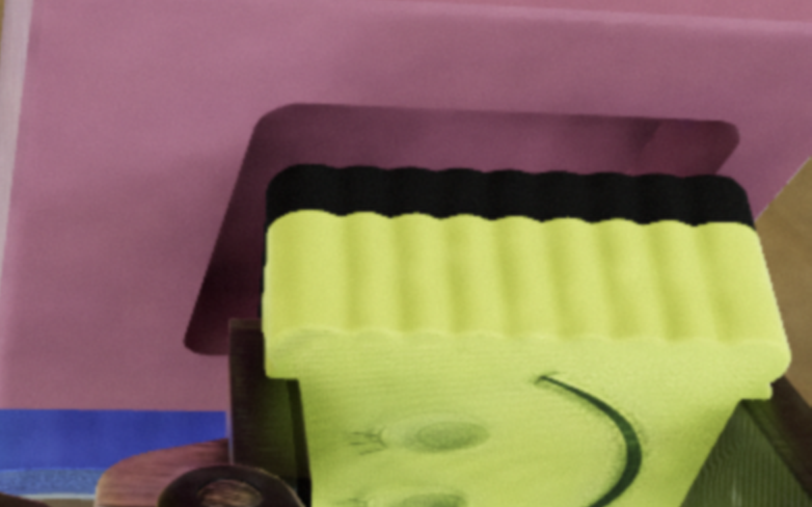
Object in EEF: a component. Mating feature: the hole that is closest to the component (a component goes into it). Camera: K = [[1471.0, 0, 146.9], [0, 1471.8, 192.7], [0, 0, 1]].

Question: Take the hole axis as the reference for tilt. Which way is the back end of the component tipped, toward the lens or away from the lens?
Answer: Toward the lens
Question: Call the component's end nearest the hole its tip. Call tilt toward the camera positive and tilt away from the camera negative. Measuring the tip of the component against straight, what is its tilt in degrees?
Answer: -7.2°
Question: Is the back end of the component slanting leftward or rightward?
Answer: It slants leftward.
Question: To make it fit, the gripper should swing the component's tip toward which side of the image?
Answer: Left
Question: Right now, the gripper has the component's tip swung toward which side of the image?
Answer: Right
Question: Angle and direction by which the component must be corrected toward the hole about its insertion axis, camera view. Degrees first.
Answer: 9.0° clockwise
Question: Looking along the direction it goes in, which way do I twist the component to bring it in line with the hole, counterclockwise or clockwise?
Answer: Twist it 9.0° clockwise.
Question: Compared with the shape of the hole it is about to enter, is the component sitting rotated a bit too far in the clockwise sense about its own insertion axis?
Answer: No
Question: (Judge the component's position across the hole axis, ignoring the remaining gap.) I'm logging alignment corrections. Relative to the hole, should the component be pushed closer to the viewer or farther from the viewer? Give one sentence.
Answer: It should be pushed farther from the viewer.
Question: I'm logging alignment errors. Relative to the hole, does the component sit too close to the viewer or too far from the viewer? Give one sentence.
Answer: It sits too close to the viewer.
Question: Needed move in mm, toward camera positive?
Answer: -2.6 mm
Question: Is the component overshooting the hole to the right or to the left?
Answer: right
